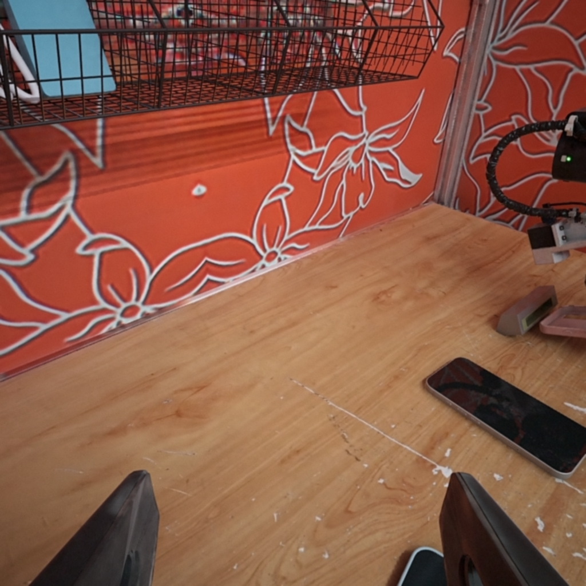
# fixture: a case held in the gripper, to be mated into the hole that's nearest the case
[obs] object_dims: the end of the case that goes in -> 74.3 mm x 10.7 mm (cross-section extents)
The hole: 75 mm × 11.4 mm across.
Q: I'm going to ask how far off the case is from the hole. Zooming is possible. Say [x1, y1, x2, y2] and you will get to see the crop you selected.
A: [486, 260, 586, 360]
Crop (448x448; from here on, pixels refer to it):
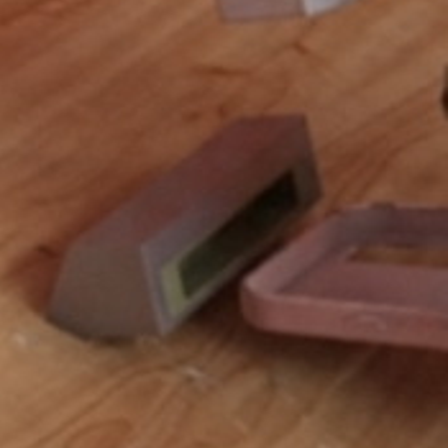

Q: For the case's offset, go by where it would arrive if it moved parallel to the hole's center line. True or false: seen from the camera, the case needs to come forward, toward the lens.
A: True

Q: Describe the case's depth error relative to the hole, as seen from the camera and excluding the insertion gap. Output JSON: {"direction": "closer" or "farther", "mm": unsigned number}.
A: {"direction": "farther", "mm": 5.2}

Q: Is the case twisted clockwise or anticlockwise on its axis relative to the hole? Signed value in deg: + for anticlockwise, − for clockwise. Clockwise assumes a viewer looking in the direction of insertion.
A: -1

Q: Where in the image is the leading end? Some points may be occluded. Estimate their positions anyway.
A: (285, 261)

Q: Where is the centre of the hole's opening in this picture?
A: (240, 232)

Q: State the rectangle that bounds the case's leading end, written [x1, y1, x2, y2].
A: [233, 207, 334, 318]

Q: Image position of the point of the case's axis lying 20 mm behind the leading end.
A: (364, 267)

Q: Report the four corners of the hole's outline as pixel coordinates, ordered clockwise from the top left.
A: (176, 262), (291, 166), (300, 203), (185, 302)

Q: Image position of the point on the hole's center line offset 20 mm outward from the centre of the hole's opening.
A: (316, 230)

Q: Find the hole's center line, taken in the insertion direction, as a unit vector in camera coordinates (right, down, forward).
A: [-0.60, 0.05, 0.80]

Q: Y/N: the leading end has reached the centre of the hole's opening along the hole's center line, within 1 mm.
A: no

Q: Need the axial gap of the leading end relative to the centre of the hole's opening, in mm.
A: 9.3

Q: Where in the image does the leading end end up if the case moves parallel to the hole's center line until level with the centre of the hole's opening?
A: (250, 261)
